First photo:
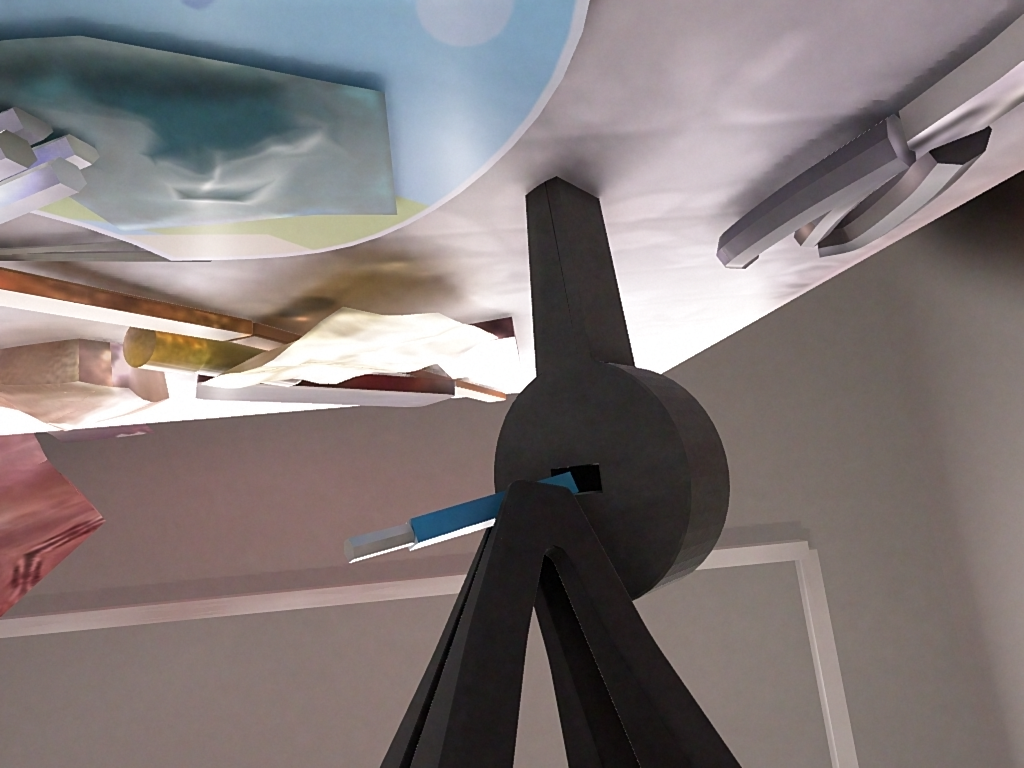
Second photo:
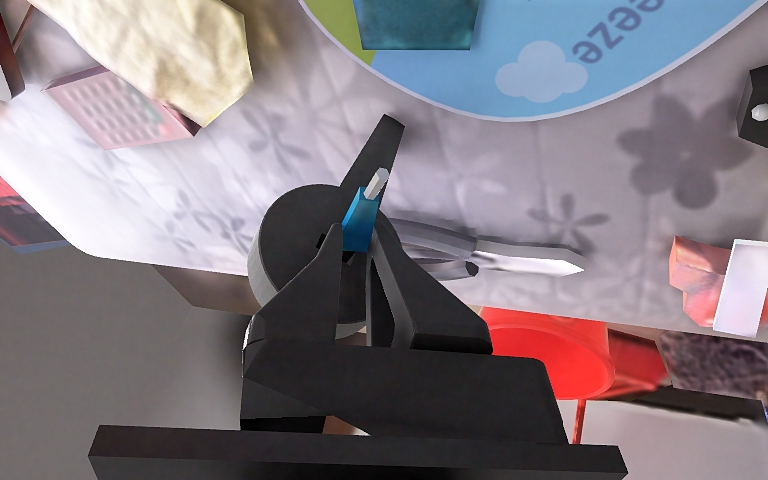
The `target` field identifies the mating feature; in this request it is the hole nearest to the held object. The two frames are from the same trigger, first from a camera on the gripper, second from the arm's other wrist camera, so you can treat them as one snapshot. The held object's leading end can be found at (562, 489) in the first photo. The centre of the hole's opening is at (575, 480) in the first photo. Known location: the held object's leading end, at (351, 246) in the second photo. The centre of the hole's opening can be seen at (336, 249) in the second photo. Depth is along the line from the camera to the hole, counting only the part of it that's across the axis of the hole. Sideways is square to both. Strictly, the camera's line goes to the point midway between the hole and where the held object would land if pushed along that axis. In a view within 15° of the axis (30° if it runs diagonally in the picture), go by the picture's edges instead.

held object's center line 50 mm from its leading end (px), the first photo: (358, 549)
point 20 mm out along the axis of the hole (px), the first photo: (521, 486)
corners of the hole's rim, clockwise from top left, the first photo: (550, 468), (598, 462), (602, 492), (553, 496)
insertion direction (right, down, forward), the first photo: [0.70, 0.06, 0.71]
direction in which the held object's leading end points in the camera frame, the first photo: [0.80, -0.10, 0.60]
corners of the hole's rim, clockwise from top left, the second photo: (322, 233), (356, 251), (350, 265), (315, 246)
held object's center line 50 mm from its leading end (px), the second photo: (377, 177)
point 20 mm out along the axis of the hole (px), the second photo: (354, 225)
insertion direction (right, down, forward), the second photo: [-0.41, 0.45, 0.79]
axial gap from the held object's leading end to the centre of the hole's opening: 9.9 mm
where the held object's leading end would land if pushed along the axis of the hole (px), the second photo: (342, 256)
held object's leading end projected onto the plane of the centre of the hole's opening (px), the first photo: (587, 486)
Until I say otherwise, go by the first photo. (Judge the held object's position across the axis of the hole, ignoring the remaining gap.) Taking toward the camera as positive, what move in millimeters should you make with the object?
-3.5 mm
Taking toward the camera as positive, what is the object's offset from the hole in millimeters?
3.5 mm
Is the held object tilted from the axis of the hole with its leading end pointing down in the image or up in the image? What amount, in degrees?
up, 7°
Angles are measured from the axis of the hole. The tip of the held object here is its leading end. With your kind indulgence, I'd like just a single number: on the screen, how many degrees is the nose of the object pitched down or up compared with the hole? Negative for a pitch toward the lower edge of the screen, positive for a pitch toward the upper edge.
+7°
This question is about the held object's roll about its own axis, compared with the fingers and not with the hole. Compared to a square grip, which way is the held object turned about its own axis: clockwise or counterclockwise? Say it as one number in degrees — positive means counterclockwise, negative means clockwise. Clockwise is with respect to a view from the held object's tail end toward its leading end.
-1
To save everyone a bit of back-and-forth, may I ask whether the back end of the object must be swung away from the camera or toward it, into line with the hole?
Toward
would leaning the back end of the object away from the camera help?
no
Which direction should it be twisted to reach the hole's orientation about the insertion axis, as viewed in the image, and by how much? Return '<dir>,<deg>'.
clockwise,17
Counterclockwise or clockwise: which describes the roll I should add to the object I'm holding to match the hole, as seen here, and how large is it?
Clockwise, 17°.
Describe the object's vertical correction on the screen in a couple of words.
Move it up
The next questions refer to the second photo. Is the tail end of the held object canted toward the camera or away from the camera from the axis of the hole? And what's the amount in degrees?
toward, 9°
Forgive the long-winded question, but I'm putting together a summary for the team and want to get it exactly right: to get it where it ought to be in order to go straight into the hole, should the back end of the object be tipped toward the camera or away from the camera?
Away
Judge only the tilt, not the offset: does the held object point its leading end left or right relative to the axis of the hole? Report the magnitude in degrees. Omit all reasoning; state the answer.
right, 8°
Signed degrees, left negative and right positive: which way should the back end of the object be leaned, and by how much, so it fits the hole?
+8°
